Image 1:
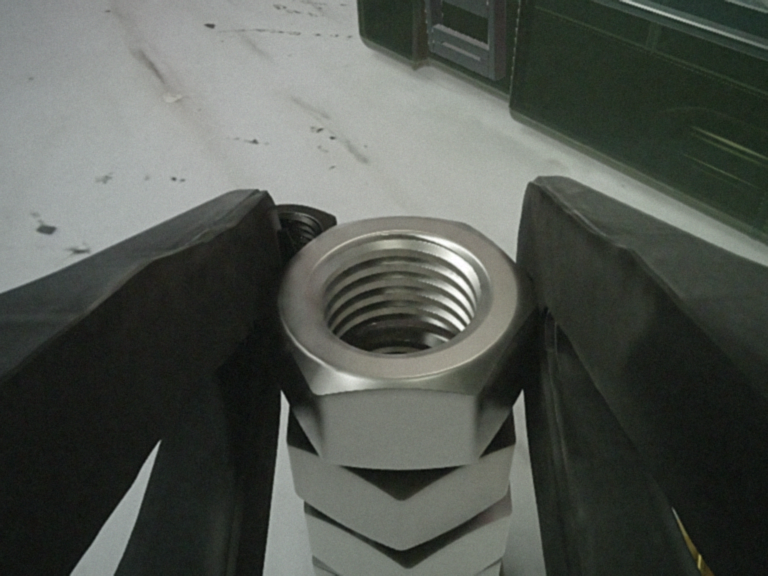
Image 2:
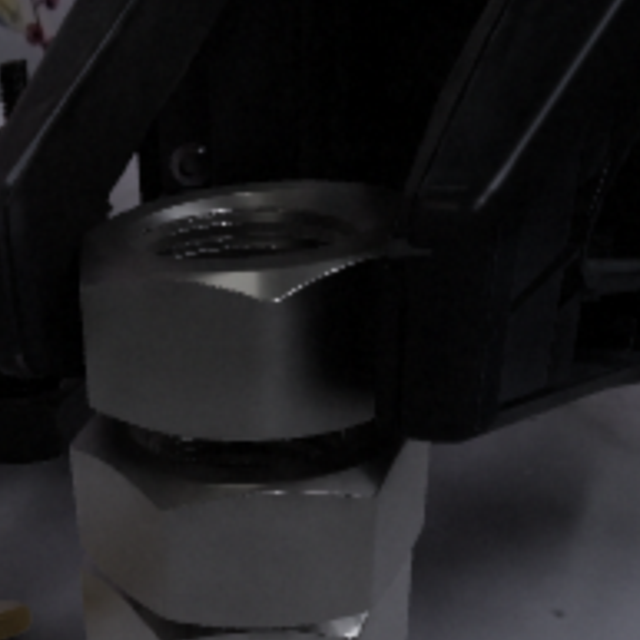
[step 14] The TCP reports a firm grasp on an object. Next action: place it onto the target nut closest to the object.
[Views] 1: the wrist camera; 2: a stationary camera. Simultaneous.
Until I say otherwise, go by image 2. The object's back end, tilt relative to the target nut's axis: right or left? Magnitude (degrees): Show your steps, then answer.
Bottom at x=246, y=375
10 mm back along its center line: x=246, y=249
If it were straight, that would be at x=244, y=249
The difference has a component of 2.8 px right
At about 14.81 px/mm, that's 2.8 / 14.81 = 0.2 mm
Its back end leans asin(0.2 / 10) = 1° that way, so its bottom points left
Final answer: 1° right

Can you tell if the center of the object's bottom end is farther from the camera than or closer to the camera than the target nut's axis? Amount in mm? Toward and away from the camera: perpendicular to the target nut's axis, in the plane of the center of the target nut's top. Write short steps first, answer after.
Image 2: bottom at x=246, y=375, target nut at x=242, y=416
Image 1: bottom at x=401, y=375, target nut at x=398, y=381
Let g be the gap along the axis, d the offset away from image 2's camera, and s the offset to the right in image 2
s ≈ 0.3 mm
In image 2 it looks 3.1 mm out along the axis: 0.9 g + 0.43 d = 3.1
In image 1 it looks 0.6 mm out along the axis: 0.65 g - 0.7 d - 0.29 s = 0.6
Solving: g = 2.7 mm, d = 1.5 mm
Final answer: 1.5 mm farther

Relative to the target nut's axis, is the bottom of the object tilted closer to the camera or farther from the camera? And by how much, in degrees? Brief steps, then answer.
If it were straight, the object would be seen about 67° from end-on
It's seen about 66° from end-on
Its back end leans 67 - 66 = 1° closer to the camera, so its bottom points farther from the camera
Final answer: 1° farther
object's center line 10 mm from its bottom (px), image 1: x=398, y=304
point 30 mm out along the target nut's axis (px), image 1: x=395, y=133
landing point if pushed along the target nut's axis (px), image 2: x=246, y=407
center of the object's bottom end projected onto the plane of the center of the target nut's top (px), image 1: x=401, y=392
